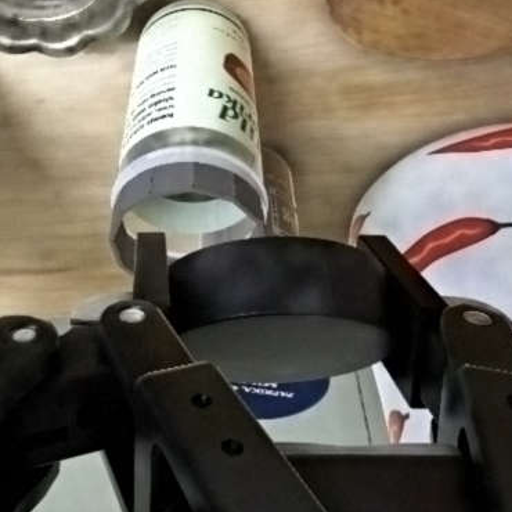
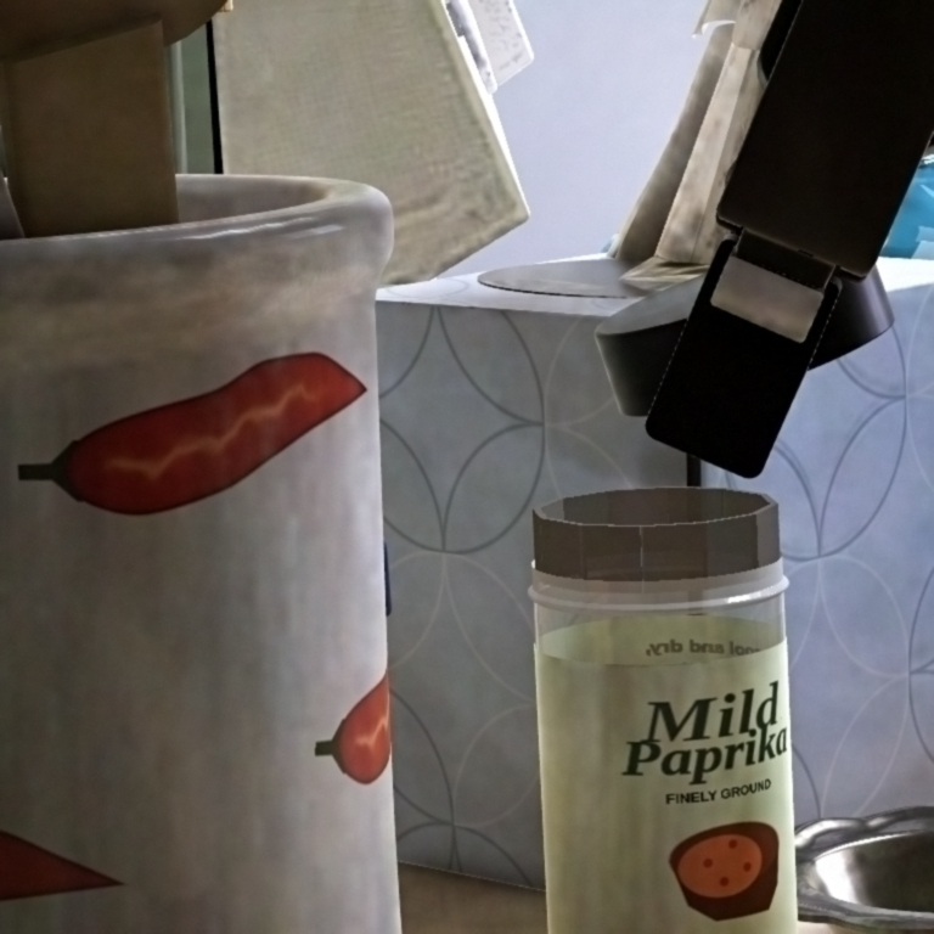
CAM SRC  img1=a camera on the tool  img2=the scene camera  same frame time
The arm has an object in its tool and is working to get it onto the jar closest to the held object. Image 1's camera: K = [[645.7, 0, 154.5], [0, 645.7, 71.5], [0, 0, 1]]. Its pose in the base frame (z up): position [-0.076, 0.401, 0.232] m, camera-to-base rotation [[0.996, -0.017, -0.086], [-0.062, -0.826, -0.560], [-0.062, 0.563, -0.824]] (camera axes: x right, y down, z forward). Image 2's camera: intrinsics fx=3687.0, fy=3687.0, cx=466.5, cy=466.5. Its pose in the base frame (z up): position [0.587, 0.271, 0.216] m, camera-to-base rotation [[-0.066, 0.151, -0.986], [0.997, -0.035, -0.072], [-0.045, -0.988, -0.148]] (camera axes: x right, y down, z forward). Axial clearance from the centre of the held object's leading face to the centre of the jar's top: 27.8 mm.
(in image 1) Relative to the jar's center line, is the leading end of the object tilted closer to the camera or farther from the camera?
closer

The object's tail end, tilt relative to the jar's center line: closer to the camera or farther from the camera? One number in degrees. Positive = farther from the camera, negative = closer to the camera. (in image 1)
17

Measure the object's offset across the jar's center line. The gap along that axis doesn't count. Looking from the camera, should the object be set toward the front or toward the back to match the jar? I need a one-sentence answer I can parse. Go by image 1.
It should be set toward the back.

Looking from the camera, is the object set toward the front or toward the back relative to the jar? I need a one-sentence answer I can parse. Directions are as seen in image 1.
It is set toward the front.

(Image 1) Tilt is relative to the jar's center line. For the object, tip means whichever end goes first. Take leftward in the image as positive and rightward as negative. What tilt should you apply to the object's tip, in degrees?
-2°

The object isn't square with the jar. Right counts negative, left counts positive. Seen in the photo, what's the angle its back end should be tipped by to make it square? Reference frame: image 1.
2°
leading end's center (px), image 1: (268, 283)
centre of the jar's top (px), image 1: (187, 245)
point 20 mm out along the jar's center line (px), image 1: (186, 306)
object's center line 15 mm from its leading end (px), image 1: (275, 352)
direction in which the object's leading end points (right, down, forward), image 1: [0.00, -0.78, 0.63]
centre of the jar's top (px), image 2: (654, 505)
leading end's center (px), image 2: (757, 365)
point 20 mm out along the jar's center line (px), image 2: (650, 398)
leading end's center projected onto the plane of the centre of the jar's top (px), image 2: (762, 519)
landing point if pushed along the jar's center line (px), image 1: (259, 196)
